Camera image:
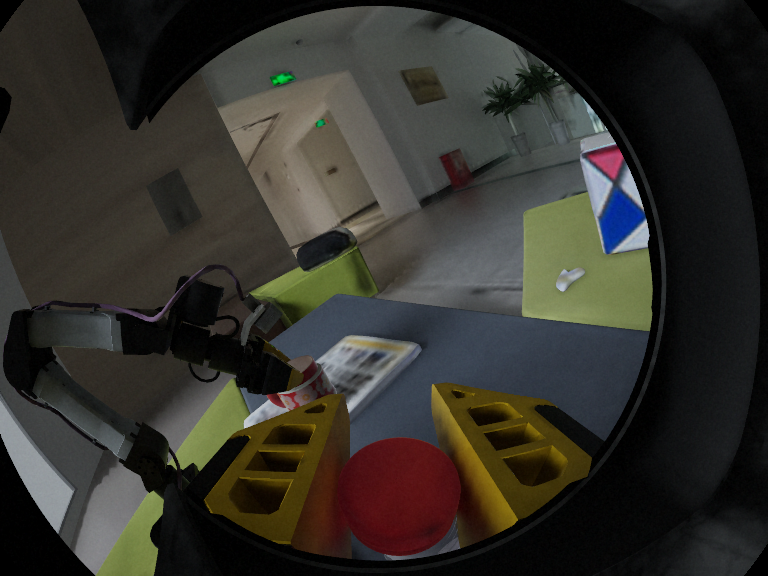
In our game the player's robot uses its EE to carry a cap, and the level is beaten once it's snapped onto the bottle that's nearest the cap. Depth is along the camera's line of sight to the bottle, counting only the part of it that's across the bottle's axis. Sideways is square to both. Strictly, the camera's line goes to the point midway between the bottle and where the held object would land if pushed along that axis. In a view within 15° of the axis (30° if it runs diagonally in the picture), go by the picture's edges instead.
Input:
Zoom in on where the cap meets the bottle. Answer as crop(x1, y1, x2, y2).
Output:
crop(320, 400, 490, 570)
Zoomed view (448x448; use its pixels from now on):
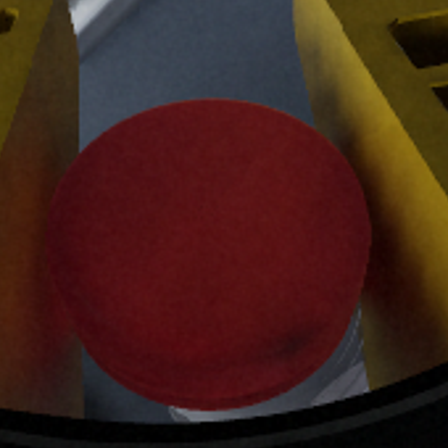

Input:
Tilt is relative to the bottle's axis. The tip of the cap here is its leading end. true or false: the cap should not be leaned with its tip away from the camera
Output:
true
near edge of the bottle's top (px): [316, 378]
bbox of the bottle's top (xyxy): [129, 208, 358, 416]
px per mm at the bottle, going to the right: 8.6
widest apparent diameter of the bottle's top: 244 px
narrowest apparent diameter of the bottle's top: 188 px
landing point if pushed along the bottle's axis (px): [237, 308]

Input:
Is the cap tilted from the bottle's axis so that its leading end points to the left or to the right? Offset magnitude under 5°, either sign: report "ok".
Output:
left
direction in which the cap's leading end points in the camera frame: [0.07, 0.89, 0.44]
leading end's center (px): [212, 282]
